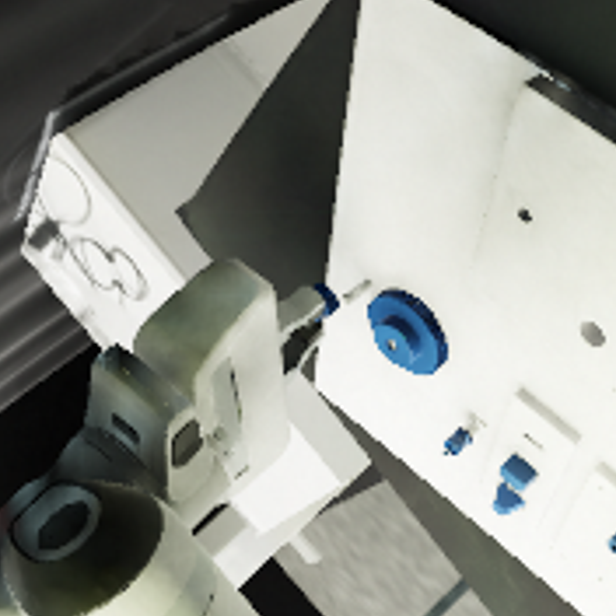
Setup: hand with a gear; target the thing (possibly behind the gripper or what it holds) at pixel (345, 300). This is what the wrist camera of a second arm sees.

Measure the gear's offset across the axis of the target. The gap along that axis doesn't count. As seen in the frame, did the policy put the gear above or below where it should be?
Above
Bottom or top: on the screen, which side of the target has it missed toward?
top
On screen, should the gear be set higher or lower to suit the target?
lower
